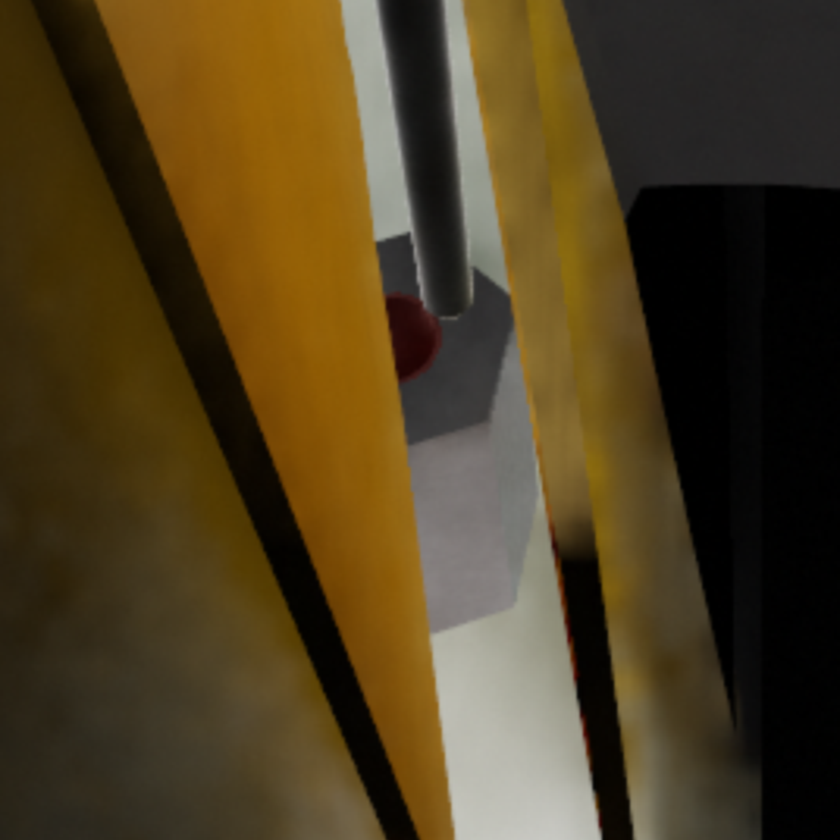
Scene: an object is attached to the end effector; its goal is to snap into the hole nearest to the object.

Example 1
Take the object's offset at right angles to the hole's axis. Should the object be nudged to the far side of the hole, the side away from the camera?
Yes
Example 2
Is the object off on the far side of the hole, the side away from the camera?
No
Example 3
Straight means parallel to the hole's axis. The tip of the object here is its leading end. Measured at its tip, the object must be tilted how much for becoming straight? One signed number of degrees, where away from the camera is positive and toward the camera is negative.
+5°
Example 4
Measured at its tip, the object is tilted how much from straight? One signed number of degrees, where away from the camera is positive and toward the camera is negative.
-5°
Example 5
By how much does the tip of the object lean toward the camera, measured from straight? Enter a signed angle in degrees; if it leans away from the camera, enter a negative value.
5°
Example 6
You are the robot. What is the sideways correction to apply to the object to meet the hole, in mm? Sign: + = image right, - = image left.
-6 mm
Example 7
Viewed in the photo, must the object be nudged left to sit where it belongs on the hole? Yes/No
Yes
